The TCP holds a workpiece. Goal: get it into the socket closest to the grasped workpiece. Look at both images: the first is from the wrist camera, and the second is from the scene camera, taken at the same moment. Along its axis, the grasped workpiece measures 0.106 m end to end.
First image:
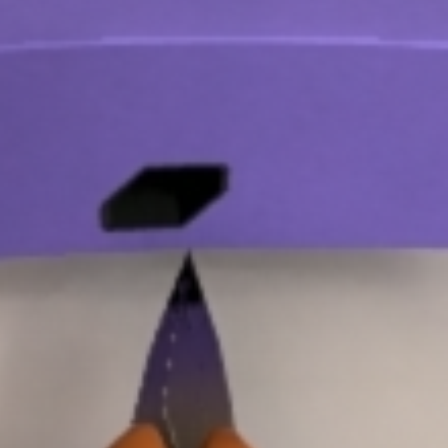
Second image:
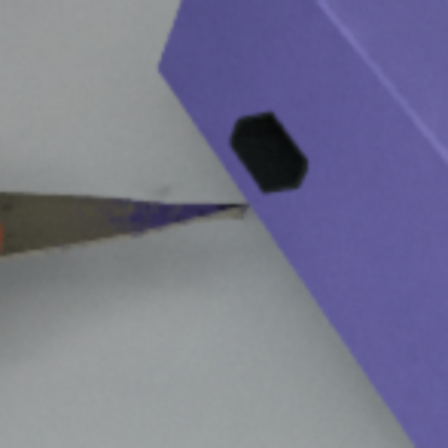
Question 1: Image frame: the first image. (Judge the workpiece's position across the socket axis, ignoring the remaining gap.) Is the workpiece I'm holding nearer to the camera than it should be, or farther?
It's farther than it should be.

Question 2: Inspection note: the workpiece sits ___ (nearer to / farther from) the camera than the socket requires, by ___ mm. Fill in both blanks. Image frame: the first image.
Farther from, 6 mm

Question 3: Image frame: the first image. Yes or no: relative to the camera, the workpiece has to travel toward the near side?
Yes

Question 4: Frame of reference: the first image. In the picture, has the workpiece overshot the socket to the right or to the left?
It has overshot to the right.

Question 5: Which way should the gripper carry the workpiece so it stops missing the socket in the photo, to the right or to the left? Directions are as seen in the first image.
It should carry it to the left.

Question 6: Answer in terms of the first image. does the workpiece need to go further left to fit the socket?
yes

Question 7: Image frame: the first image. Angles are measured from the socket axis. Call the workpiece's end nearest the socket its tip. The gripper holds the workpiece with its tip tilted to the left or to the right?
The tip is tilted to the right.
